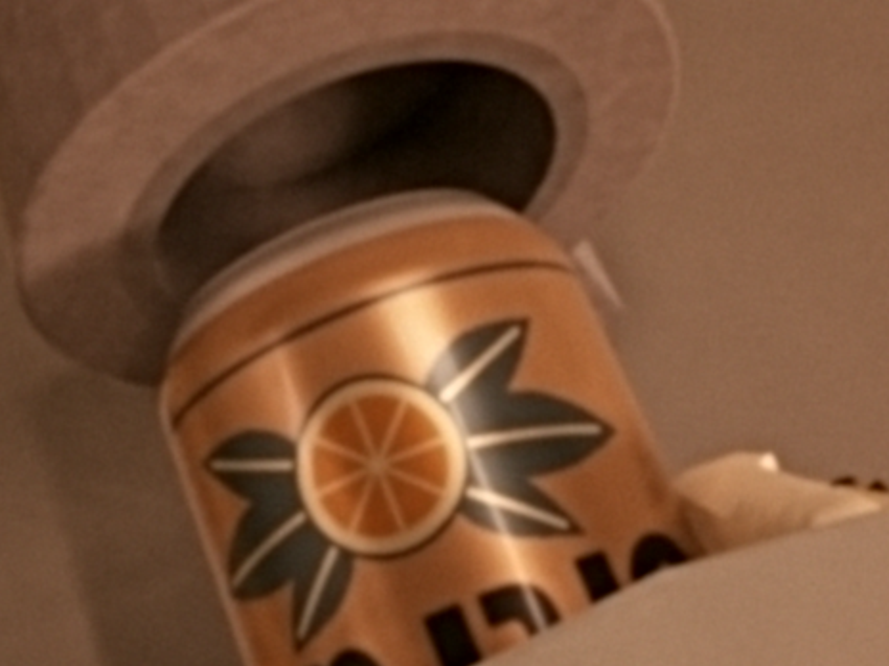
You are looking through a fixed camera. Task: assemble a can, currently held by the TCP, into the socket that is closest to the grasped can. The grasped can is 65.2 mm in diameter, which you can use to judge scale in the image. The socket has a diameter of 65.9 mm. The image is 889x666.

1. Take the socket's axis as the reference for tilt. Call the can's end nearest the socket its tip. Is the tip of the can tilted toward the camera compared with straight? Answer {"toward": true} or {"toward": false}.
{"toward": true}

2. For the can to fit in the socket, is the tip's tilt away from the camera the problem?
No

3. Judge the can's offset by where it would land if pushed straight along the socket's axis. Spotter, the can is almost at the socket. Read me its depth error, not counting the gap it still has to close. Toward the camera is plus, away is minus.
-1 mm

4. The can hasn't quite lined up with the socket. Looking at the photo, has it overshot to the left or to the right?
It has overshot to the left.
